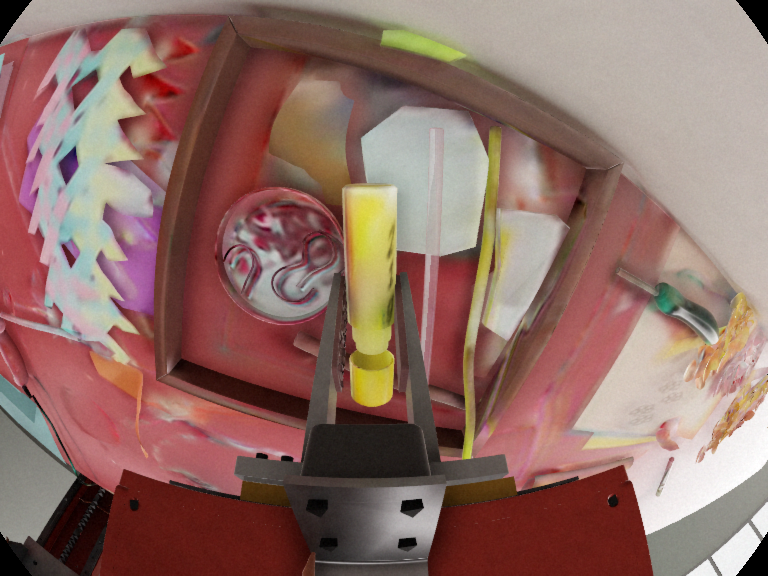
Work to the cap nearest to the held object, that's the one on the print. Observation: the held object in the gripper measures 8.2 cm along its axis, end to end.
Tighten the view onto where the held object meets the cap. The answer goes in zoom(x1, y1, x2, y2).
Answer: zoom(270, 210, 470, 410)
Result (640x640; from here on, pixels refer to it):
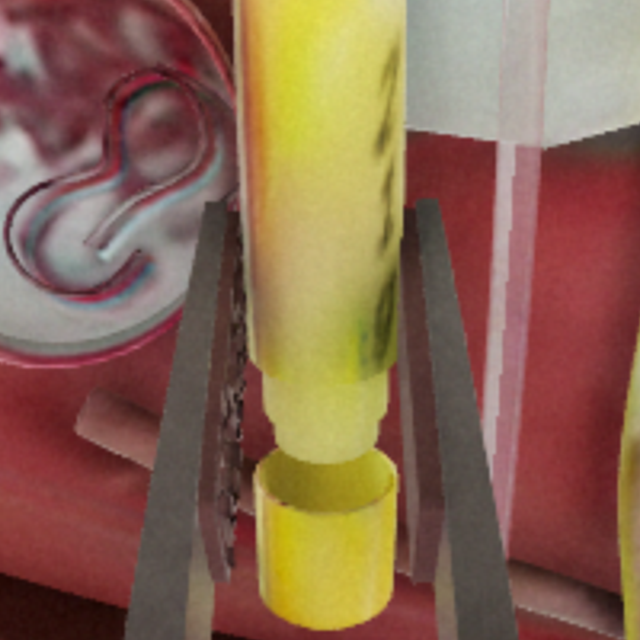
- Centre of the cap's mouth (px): [326, 475]
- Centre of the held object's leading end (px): [326, 434]
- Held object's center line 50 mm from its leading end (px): [321, 143]
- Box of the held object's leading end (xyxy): [274, 406, 378, 463]
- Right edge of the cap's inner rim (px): [389, 475]
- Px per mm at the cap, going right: 6.0
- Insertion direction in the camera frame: [-0.02, 0.93, 0.37]
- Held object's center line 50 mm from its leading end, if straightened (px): [328, 140]
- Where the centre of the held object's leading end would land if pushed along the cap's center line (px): [326, 469]
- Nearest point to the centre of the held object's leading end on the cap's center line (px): [326, 439]
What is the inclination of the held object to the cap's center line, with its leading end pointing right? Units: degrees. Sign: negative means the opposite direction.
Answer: 1
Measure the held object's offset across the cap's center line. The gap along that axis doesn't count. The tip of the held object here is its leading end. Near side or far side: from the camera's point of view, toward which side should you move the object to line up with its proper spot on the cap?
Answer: Near side
